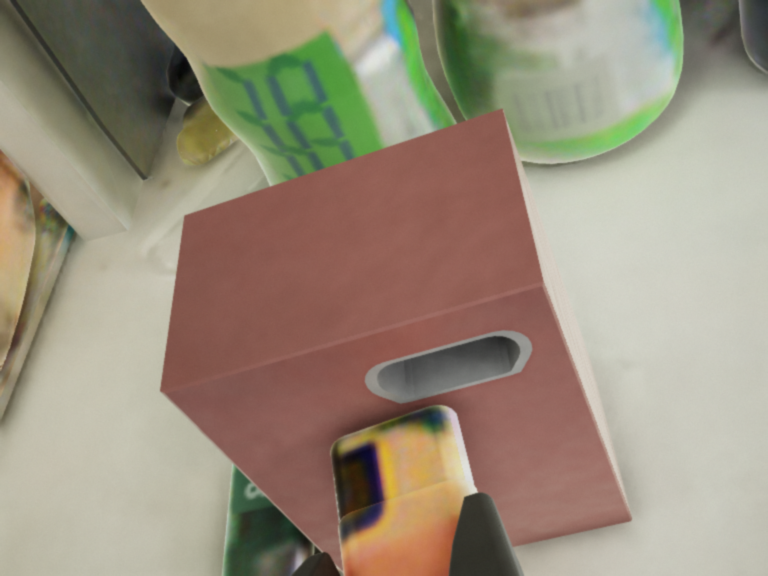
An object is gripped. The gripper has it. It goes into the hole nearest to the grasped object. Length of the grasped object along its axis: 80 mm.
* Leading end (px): (394, 432)
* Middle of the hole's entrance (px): (449, 368)
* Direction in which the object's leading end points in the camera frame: [-0.15, -0.72, 0.68]
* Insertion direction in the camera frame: [-0.05, -0.74, 0.67]
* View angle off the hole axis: 53.4 degrees
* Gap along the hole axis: 2.9 mm
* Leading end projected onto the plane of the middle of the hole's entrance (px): (392, 418)

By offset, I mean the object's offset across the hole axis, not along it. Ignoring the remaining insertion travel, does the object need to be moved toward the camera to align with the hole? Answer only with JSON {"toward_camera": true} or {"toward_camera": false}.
{"toward_camera": true}

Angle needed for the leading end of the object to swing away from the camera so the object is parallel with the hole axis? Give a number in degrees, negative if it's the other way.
-0.7

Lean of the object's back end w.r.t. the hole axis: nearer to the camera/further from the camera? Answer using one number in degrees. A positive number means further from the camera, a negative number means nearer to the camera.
-0.7
